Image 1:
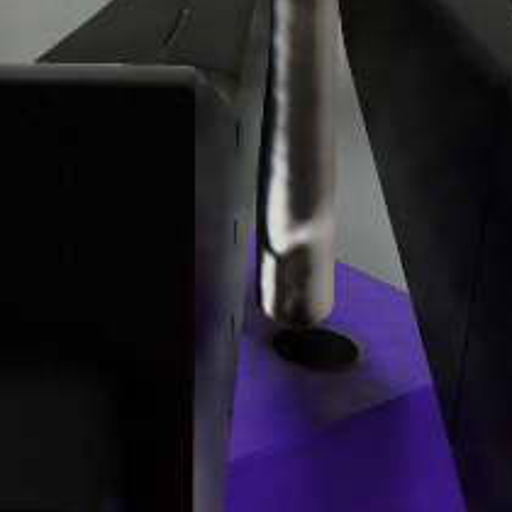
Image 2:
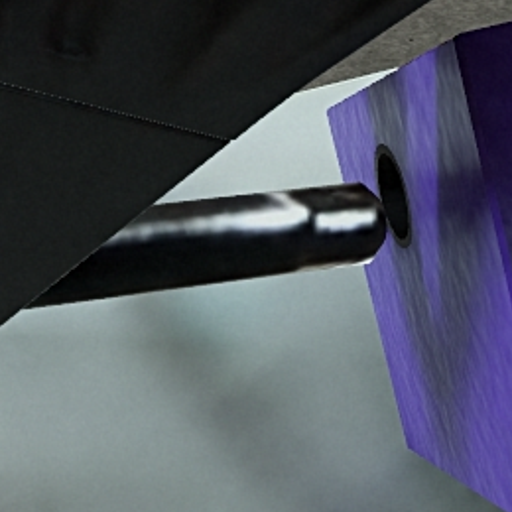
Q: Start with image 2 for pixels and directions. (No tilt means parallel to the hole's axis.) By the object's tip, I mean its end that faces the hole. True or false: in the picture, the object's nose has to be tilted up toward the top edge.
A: True
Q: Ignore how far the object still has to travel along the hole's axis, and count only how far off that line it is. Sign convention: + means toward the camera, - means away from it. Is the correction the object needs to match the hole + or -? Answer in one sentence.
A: The correction is -.
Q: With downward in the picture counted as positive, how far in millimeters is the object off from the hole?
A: +2 mm
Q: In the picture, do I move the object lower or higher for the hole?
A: Move it higher in the picture.
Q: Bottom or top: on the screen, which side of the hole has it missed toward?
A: bottom
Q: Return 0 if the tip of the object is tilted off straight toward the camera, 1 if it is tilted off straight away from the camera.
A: 1
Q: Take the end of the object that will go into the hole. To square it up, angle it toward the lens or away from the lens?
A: Toward the lens
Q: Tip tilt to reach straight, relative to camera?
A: 7° toward the camera.
